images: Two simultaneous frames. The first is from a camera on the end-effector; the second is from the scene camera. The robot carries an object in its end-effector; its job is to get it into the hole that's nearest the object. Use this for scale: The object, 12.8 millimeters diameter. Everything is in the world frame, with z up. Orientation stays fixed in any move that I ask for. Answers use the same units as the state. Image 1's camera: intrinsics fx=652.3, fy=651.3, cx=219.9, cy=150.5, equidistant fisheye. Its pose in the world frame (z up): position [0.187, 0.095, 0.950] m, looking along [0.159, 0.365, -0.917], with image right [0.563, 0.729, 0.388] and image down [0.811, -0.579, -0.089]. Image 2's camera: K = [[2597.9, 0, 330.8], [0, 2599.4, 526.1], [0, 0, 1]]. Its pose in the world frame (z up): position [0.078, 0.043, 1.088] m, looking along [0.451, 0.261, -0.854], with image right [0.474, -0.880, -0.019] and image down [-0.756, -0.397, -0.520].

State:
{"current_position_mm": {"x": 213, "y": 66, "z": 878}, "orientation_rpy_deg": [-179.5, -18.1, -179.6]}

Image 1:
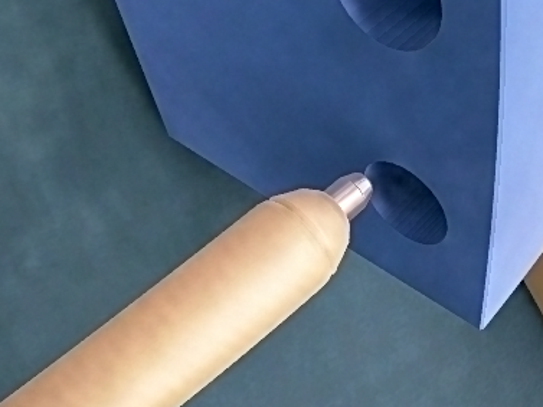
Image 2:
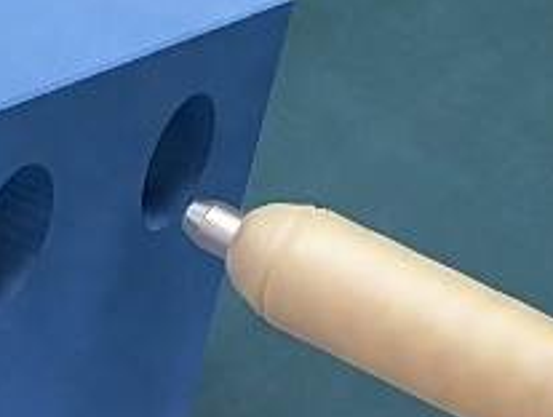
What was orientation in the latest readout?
[-179.5, -18.1, -179.6]

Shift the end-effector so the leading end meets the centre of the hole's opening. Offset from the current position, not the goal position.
{"x": 9, "y": 7, "z": -5}
